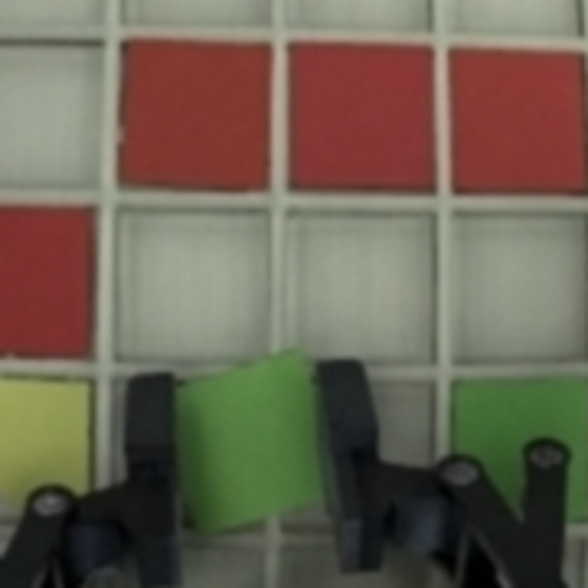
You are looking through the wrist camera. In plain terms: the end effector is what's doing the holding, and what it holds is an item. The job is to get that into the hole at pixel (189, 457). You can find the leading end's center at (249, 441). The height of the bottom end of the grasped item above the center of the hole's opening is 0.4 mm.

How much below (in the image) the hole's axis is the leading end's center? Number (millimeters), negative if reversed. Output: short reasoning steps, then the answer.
Leading end at (249, 441), hole at (189, 457)
Gap along the axis ≈ 0.4 mm
Pushed straight in, it lands at (249, 440)
Its miss has a component of 16.4 px up in the image
Scale that way ≈ 5.74 px/mm
Offset = 16.4 / 5.74 = 2.9 mm
=> -2.9
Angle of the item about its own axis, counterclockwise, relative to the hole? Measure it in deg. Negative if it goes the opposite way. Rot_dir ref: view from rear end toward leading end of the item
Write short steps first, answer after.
Across its leading end, its midline runs from (177, 462) to (321, 418)
Matched to the hole, that would run from (174, 439) to (325, 441)
So it's rolled about 18° counterclockwise
=> 18
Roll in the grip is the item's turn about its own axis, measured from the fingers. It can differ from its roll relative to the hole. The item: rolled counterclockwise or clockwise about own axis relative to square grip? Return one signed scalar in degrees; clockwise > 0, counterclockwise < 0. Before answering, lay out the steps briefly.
Across its leading end, its midline runs from (177, 462) to (321, 418)
Square in the fingers, that would run from (174, 446) to (324, 435)
So it's rolled about 13° counterclockwise
=> -13
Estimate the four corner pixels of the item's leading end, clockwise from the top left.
(155, 391), (300, 347), (343, 488), (199, 532)
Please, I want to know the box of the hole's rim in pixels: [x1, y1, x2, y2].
[109, 378, 269, 534]
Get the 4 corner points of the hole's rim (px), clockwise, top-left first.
(112, 378), (269, 381), (265, 534), (109, 531)
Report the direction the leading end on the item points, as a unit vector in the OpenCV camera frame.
[0.03, 0.16, 0.99]
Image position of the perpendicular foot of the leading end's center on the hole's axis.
(189, 457)
